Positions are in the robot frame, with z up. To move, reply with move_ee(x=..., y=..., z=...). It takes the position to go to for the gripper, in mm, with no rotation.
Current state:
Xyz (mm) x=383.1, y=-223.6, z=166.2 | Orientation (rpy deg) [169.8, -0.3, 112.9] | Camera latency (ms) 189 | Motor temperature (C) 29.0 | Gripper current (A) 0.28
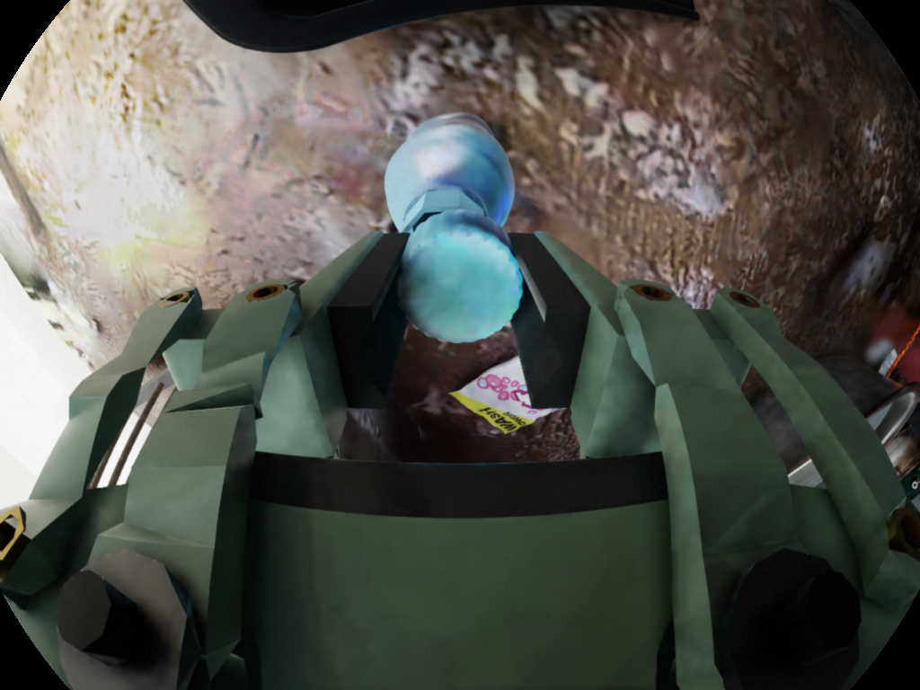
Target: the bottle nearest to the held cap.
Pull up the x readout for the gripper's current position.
383.1 mm

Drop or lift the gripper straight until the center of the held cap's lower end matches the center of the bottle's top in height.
move_ee(x=383.1, y=-223.6, z=162.7)
